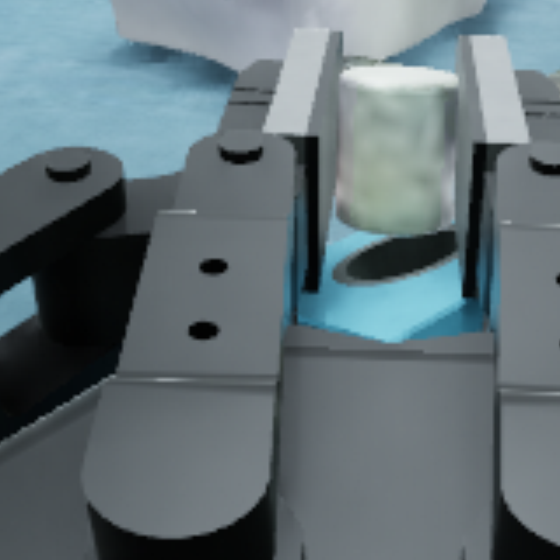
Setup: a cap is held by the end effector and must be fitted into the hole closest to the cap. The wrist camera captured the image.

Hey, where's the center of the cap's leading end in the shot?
(394, 220)
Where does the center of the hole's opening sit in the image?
(404, 253)
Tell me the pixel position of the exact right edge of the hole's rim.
(464, 236)
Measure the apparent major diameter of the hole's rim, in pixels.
123 px
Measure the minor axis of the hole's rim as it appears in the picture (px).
38 px
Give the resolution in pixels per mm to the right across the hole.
6.8
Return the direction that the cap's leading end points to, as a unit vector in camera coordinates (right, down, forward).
[-0.05, 0.99, 0.16]
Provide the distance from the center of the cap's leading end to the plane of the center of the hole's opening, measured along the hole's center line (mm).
6 mm
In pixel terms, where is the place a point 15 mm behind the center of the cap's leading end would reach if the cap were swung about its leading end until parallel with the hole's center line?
(365, 123)
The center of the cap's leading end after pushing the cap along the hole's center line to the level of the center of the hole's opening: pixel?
(404, 254)
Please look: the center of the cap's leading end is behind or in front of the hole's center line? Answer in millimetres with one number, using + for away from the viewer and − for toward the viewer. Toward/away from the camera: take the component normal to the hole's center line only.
-1
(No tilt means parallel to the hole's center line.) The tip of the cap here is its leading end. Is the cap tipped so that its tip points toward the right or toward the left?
Its tip points toward the left.
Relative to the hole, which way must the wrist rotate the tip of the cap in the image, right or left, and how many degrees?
Right, 18 degrees
